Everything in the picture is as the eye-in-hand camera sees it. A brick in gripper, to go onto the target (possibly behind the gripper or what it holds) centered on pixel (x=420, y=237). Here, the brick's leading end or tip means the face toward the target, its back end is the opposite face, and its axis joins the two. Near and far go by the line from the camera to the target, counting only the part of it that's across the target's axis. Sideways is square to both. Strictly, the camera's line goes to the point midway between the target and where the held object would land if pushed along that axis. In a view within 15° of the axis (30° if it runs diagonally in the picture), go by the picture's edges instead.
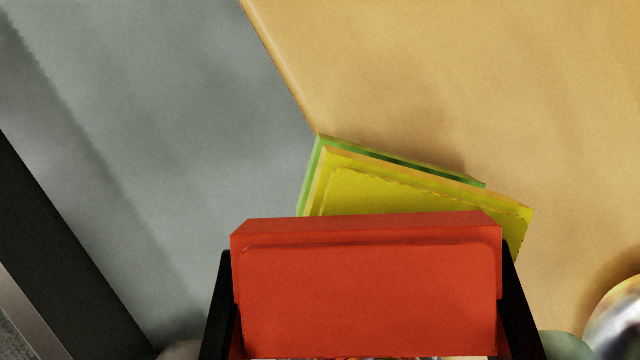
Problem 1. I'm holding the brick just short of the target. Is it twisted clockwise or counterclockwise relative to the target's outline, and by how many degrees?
Counterclockwise, 19 degrees.
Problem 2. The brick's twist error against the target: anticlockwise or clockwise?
The twist error is anticlockwise.
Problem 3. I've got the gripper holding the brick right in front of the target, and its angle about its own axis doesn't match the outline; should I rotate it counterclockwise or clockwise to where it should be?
Rotate it 19° clockwise.
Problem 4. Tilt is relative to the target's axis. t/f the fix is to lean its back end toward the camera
false
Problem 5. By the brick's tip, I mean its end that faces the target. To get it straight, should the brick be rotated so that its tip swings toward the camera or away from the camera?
Toward the camera
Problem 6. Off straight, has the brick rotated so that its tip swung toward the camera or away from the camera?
Away from the camera
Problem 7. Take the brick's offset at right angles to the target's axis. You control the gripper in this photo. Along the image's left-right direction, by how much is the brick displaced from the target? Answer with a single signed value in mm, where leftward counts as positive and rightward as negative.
+18.1 mm
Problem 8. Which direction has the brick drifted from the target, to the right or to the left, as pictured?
It has drifted to the left.
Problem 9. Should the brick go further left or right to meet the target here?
right
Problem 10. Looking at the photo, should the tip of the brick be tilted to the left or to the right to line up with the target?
To the left.
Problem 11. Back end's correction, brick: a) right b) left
a
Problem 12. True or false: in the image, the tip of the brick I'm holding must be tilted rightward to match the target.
False
